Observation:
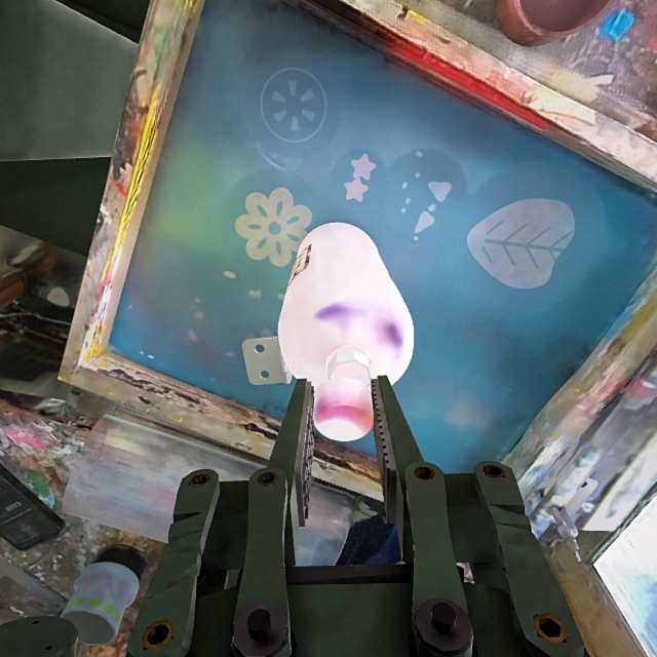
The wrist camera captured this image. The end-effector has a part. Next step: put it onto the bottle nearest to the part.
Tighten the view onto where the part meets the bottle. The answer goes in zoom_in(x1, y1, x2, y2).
zoom_in(300, 330, 410, 440)
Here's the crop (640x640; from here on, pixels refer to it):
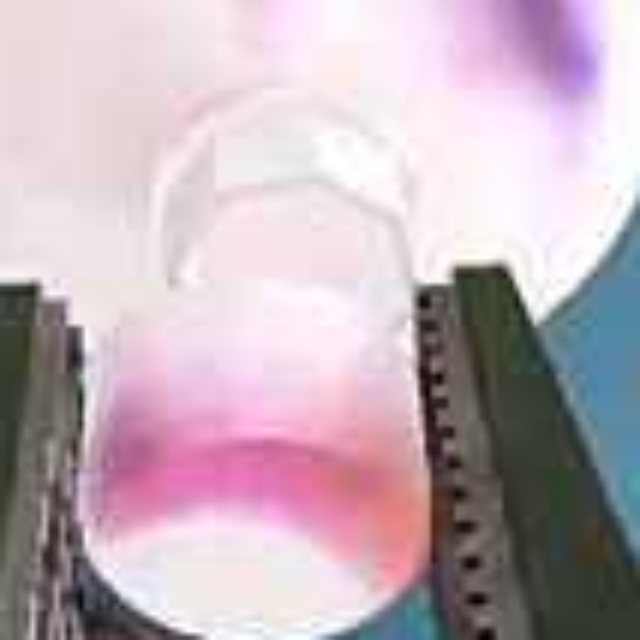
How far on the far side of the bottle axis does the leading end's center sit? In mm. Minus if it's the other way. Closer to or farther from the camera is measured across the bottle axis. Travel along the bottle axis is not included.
3.0
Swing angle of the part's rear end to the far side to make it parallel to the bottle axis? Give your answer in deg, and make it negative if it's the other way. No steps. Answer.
-14
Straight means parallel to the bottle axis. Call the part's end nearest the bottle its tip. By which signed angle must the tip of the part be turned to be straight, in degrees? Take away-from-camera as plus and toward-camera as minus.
+14°
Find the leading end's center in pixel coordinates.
(250, 396)
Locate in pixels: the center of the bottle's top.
(292, 286)
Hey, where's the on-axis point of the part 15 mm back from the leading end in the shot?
(256, 537)
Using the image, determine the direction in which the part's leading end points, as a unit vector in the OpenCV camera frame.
[0.00, -0.59, 0.80]
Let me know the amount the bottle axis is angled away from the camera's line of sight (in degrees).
30°
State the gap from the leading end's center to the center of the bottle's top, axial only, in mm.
12.3 mm
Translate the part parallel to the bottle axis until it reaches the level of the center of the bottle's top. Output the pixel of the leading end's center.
(247, 319)
